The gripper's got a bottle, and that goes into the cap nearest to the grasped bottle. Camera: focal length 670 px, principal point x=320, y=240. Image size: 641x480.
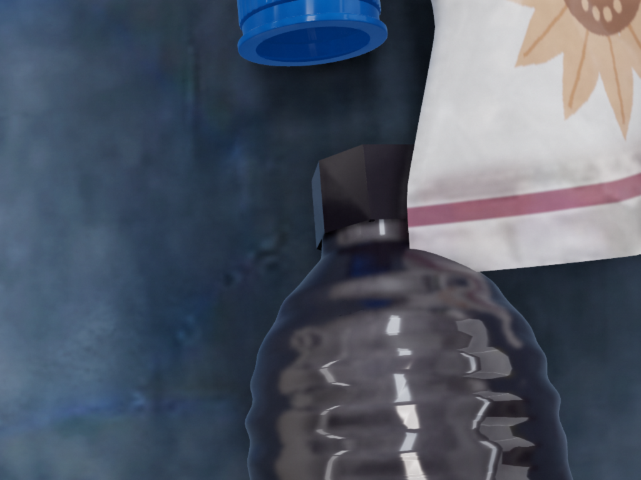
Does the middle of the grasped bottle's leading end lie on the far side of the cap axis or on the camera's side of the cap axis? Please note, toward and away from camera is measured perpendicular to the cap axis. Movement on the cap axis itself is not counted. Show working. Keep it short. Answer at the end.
Leading end at x=374, y=170, cap at x=313, y=45
Gap along the axis ≈ 29.5 mm
Pushed straight in, it lands at x=358, y=26
Its miss has a component of 13.0 px towards the camera
Scale that way ≈ 1.42 px/mm
Offset = 13.0 / 1.42 = 9.2 mm
Answer: Camera's side

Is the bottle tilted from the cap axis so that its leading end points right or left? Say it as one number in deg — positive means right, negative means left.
1

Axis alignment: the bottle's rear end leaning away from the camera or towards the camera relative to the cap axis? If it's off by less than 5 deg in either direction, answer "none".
Towards

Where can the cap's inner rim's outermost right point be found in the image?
x=370, y=38

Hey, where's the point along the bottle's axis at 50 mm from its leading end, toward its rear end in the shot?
x=401, y=424

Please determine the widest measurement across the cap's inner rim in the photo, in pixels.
114 px

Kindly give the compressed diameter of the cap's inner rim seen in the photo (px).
33 px

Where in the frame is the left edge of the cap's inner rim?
x=255, y=52

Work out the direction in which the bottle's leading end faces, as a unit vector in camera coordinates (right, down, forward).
[-0.07, -0.95, 0.30]

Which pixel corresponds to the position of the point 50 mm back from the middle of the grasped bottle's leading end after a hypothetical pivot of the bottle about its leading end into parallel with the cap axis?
x=400, y=415
